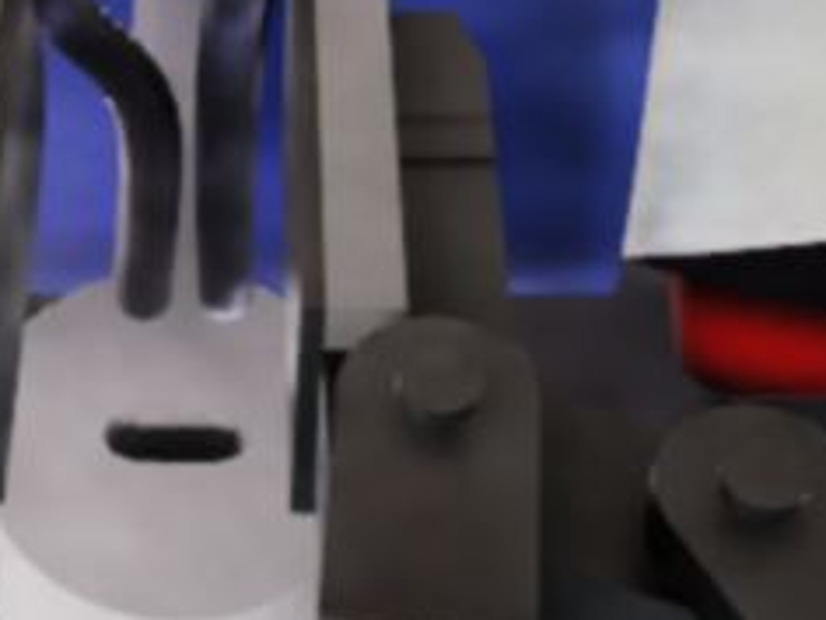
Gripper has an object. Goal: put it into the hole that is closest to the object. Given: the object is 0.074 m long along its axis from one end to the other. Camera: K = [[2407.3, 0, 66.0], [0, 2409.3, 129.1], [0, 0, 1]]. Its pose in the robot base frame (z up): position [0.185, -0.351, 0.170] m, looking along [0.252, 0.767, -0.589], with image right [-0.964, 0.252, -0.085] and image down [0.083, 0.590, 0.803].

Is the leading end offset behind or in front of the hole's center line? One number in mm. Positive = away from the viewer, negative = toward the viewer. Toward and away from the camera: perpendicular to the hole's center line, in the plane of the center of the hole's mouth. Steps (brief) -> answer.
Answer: Leading end at [183, 309], hole at [175, 436]
Gap along the axis ≈ 8.4 mm
Pushed straight in, it lands at [180, 357]
Its miss has a component of 79.7 px away from the viewer
Scale that way ≈ 9.44 px/mm
Offset = 79.7 / 9.44 = 8.4 mm
=> +8.4
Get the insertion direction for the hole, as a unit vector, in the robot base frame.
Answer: [0.25, 0.97, 0.00]
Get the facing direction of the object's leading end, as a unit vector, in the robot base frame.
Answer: [0.25, 0.97, -0.04]
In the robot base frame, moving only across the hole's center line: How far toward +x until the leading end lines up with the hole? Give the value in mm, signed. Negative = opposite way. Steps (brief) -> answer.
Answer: Move to the right ≈ 0.0 mm, along [-0.97, 0.25, -0.01]
Move away from the viewer ≈ -8.4 mm, along [0.01, 0.00, -1.00]
x: 0.0 × -0.97 + -8.4 × 0.01 = -0.1 mm
=> -0.1
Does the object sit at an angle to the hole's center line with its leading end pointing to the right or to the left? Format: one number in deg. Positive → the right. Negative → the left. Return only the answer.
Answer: 0
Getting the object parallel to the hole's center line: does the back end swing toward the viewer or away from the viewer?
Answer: away
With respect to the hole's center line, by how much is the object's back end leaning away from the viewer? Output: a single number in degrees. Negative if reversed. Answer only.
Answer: -2
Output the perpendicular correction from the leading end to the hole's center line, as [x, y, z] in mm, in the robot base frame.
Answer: [0.0, 0.0, 8.4]
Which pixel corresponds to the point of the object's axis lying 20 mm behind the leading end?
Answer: [190, 190]
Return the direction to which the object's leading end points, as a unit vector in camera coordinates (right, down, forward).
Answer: [0.01, 0.56, 0.83]
